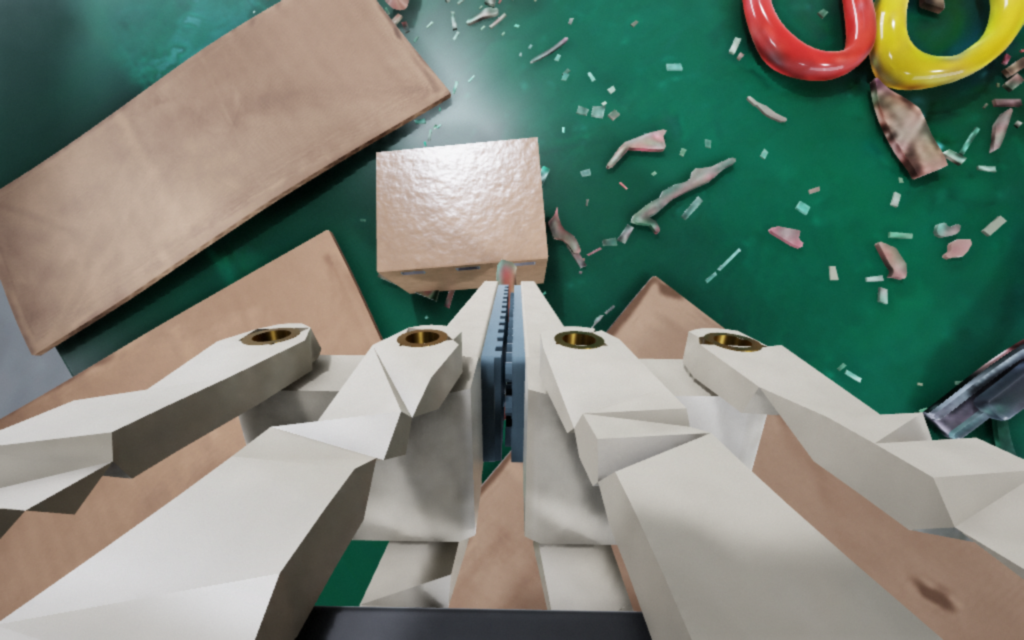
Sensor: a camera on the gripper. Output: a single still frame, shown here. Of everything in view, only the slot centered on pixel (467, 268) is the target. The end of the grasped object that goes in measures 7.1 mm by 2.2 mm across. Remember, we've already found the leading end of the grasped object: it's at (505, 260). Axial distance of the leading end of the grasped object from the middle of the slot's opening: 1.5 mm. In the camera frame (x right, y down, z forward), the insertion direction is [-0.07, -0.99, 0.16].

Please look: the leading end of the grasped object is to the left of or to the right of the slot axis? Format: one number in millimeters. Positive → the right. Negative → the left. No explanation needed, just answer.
13.3

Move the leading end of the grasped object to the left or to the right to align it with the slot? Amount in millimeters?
Left, 13.3 mm

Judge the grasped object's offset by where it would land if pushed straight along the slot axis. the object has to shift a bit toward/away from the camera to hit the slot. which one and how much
away, 11.4 mm

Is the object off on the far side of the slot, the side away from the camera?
No

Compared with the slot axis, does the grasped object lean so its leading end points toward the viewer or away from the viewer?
Away

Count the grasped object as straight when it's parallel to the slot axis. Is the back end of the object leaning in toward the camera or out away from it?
toward

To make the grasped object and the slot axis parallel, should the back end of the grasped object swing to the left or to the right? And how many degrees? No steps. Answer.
Right, 1°
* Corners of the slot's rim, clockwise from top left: (456, 268), (478, 266), (479, 268), (458, 270)
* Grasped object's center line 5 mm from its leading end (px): (506, 274)
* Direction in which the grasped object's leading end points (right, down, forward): [-0.05, -0.97, 0.24]
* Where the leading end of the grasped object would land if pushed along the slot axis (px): (505, 256)
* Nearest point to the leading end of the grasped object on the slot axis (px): (468, 272)
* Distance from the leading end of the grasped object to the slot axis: 17.5 mm
